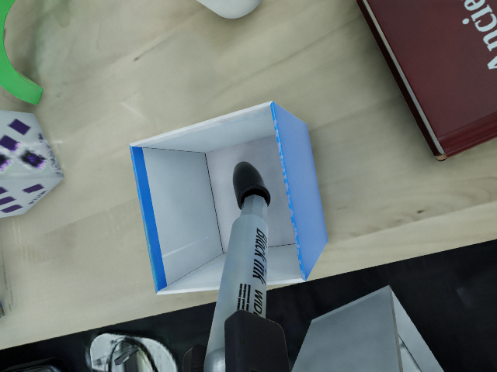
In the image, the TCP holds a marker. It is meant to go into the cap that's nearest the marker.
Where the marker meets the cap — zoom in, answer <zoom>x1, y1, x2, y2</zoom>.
<zoom>200, 160, 300, 260</zoom>
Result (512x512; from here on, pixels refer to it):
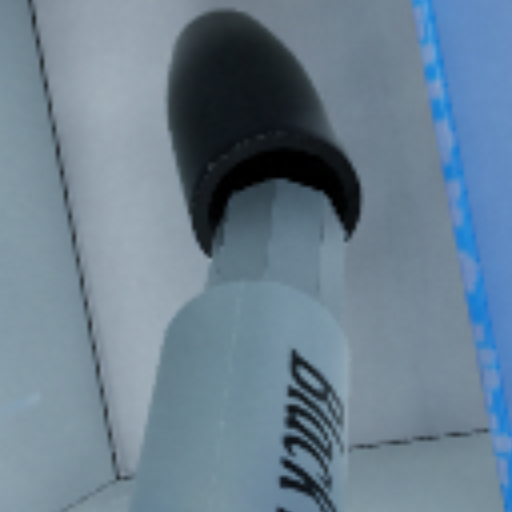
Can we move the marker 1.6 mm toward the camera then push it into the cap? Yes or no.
No. Swing the marker's back end 13° right and 4° away from the camera, pivoting on its leading end. Then make that move, and push it straight in.
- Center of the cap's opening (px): [277, 209]
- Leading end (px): [280, 233]
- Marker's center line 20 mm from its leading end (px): [270, 321]
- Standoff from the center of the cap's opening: 3.1 mm
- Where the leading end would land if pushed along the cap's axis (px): [275, 221]
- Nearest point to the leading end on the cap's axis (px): [282, 222]
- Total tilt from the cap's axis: 13°
